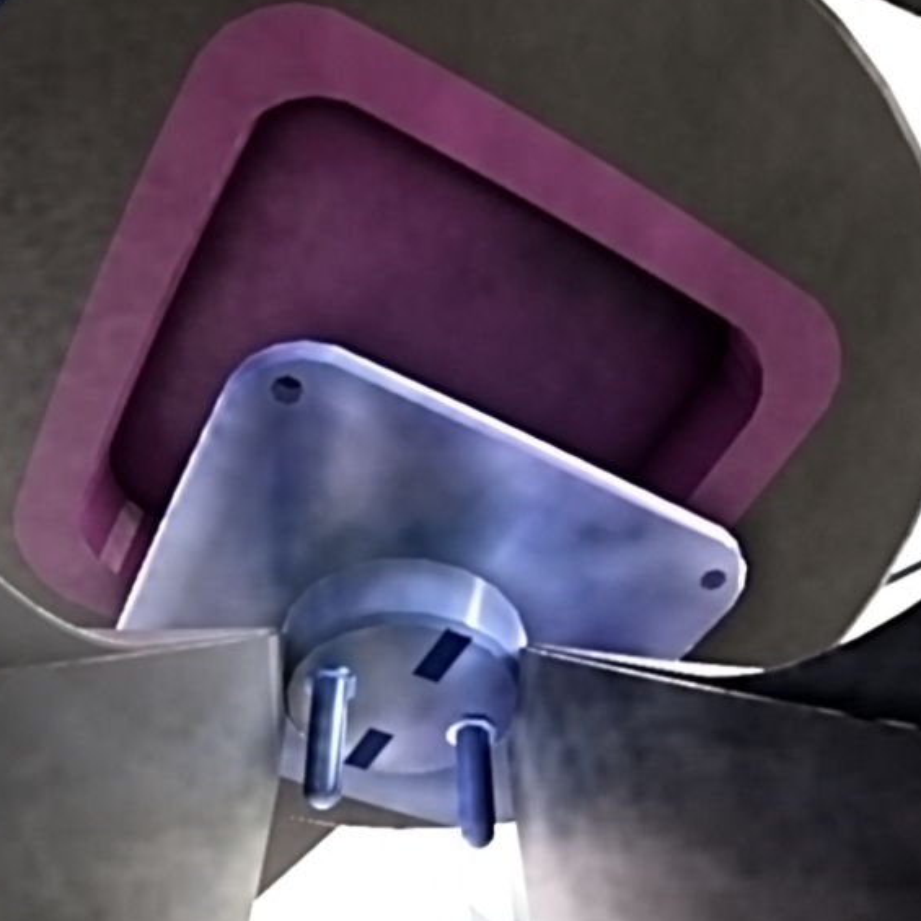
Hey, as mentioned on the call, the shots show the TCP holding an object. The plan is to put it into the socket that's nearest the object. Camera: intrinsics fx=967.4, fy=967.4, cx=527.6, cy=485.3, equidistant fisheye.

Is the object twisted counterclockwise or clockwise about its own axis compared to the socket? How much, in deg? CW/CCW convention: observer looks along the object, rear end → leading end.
0°
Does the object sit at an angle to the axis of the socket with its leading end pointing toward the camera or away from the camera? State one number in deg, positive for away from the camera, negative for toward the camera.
-5
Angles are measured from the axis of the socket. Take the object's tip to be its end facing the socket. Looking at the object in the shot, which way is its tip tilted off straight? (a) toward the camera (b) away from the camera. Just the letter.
a
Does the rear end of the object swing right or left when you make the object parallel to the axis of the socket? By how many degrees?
0°
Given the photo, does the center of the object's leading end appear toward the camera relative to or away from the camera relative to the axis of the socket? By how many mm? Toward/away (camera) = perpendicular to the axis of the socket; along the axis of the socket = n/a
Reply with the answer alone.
Away, 20 mm
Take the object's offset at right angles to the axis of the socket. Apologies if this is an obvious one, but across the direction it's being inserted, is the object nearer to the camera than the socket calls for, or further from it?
further
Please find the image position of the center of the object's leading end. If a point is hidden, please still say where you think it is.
(403, 631)
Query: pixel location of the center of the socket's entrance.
(404, 458)
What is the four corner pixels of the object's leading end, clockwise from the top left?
(263, 308), (769, 547), (495, 824), (90, 694)
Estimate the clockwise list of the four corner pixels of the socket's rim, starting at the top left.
(275, 64), (794, 362), (501, 730), (61, 548)
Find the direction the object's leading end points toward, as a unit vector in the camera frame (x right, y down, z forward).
[-0.08, -0.60, 0.79]
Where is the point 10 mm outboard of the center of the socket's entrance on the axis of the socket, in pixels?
(402, 503)
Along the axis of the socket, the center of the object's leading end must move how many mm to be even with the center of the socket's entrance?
8 mm
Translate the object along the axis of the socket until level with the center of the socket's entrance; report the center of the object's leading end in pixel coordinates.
(404, 594)
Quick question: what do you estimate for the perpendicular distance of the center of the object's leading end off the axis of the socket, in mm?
20 mm
